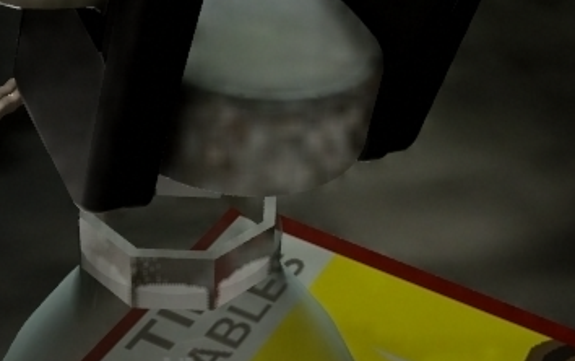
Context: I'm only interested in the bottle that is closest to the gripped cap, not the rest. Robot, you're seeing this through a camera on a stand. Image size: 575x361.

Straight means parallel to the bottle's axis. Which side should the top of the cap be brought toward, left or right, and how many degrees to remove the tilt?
Left, 6°

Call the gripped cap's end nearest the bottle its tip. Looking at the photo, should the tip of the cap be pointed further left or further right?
It should be pointed further right.

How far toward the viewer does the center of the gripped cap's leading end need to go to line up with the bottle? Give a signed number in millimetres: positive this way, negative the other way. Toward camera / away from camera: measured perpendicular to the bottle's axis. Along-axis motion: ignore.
-5.4
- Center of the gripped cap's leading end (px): (236, 114)
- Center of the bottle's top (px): (182, 195)
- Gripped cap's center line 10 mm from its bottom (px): (249, 39)
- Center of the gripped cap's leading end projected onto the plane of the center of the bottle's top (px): (231, 224)
